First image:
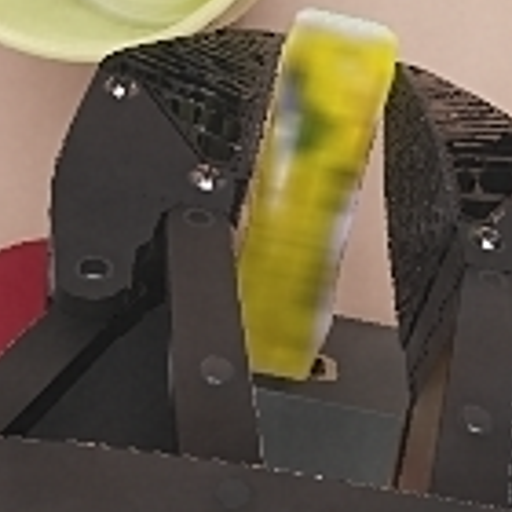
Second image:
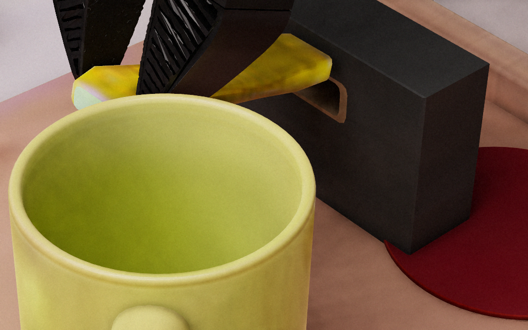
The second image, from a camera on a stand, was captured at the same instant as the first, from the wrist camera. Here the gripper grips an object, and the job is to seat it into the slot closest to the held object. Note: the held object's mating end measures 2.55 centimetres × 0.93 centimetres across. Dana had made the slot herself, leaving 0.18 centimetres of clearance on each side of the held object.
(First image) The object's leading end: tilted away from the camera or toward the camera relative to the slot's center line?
Away
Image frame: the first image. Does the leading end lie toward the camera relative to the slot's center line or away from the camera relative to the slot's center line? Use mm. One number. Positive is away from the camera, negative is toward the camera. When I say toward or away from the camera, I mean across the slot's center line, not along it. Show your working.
The first image: leading end at [265, 365], slot at [273, 357]
The second image: leading end at [309, 56], slot at [309, 83]
Let g be the gap along the axis, d the offset away from the first image's camera, and s the offset to the right in the first image
s ≈ -1.7 mm
In the first image it looks -2.4 mm out along the axis: 0.92 g + 0.4 d = -2.4
In the second image it looks -8.2 mm across the axis (down is positive): 0.67 d - 0.74 s = -8.2
Solving: g = 3.5 mm, d = -14.1 mm
Answer: -14.1
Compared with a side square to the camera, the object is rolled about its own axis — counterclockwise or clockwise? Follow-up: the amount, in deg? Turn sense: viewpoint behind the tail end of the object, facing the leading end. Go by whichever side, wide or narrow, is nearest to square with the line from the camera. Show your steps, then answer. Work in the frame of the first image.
Across its leading end, its midline runs from [223, 357] to [307, 373]
Square to the camera, that would run from [223, 355] to [307, 375]
So it's rolled about 4° counterclockwise
Answer: Counterclockwise, 4 degrees
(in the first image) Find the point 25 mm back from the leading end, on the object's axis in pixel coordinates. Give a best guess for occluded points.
[284, 286]
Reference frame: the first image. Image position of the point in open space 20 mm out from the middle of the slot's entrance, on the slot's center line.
[289, 290]
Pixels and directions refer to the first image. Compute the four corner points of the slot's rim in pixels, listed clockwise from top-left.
[224, 338], [324, 358], [325, 377], [220, 356]
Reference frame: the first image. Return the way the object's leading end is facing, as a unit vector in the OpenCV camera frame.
[-0.22, 0.85, 0.47]
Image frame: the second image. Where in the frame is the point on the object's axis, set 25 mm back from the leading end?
[255, 66]
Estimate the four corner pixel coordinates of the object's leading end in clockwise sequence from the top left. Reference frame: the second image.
[288, 30], [336, 57], [330, 82], [282, 54]
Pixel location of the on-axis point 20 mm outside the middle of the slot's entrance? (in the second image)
[265, 105]
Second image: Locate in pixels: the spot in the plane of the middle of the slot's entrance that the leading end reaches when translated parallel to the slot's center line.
[316, 52]
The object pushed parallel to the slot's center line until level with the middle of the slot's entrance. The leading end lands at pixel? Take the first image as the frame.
[263, 377]
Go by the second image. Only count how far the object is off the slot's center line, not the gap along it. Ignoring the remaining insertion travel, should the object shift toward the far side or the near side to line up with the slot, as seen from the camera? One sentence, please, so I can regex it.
It should shift toward the far side.
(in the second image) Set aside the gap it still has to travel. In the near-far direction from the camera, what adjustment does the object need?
Move it farther from the camera.
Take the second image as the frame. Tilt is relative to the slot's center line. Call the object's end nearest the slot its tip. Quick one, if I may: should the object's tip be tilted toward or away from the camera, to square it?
Toward
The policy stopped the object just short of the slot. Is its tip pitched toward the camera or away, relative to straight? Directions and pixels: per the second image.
Its tip is pitched away from the camera.
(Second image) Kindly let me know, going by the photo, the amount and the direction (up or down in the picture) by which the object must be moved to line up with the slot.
Down, 8.3 mm
